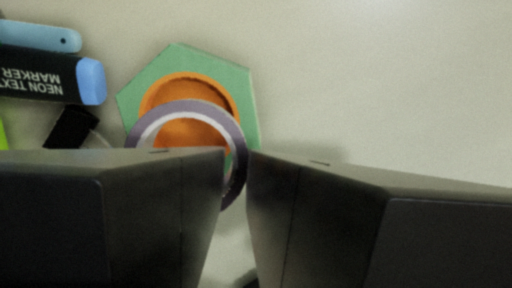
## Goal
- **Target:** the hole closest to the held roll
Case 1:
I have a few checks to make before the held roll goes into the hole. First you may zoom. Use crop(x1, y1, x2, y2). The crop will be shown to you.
crop(120, 10, 360, 250)
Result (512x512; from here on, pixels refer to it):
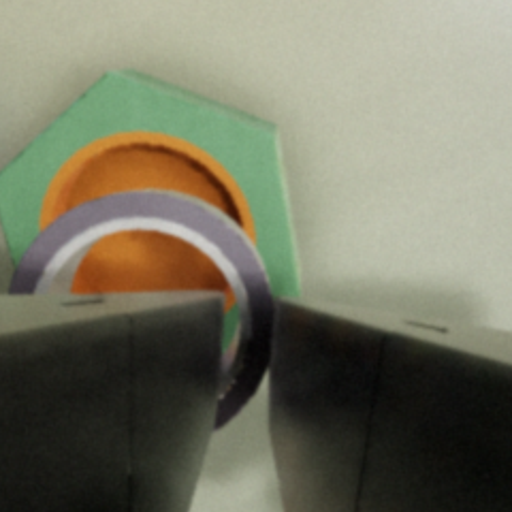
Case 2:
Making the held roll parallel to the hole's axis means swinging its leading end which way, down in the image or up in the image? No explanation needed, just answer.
up
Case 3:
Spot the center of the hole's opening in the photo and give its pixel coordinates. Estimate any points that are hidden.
(147, 241)
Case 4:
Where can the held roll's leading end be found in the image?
(156, 304)
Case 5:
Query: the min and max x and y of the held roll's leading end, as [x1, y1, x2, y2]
[38, 189, 270, 414]
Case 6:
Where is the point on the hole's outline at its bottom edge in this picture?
(154, 330)
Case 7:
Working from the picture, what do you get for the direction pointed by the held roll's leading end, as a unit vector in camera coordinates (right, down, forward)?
[-0.07, -0.17, 0.98]
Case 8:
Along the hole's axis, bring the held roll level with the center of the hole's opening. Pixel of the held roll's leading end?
(192, 240)
